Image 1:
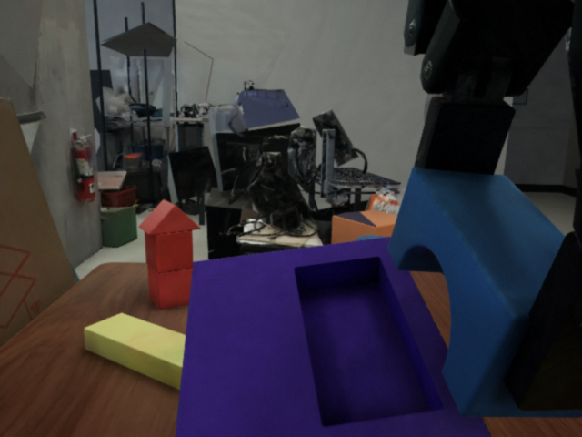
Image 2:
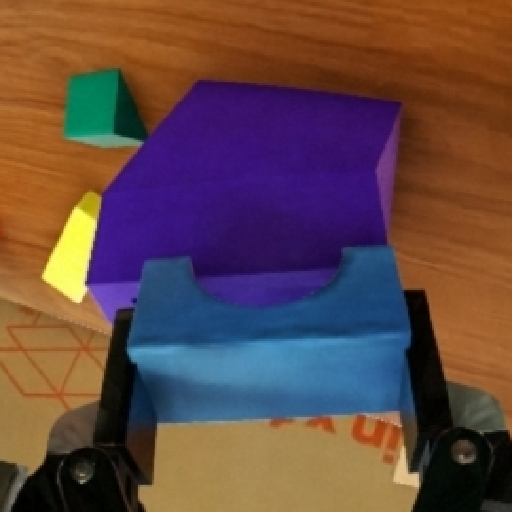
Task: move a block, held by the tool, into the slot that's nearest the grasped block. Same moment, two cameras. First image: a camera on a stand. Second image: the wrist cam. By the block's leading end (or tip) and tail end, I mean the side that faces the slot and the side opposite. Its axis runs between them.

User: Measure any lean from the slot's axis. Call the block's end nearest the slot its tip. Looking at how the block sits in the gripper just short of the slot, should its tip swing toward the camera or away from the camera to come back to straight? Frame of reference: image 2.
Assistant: Its tip should swing 13° toward the camera.
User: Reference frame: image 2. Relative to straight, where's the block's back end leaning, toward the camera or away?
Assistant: It's leaning toward the camera.
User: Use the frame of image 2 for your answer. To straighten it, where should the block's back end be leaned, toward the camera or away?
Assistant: It should be leaned away from the camera.
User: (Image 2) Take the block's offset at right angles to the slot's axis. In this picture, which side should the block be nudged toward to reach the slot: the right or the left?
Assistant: It should be nudged toward the left.
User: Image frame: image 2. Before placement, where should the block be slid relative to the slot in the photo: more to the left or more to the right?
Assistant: It should be slid more to the left.
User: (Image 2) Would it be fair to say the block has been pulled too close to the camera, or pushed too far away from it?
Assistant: pulled
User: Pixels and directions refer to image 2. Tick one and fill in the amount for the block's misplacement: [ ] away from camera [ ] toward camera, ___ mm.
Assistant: Toward camera, 28.9 mm
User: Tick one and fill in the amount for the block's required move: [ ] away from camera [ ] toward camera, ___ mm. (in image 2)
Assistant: Away from camera, 28.9 mm
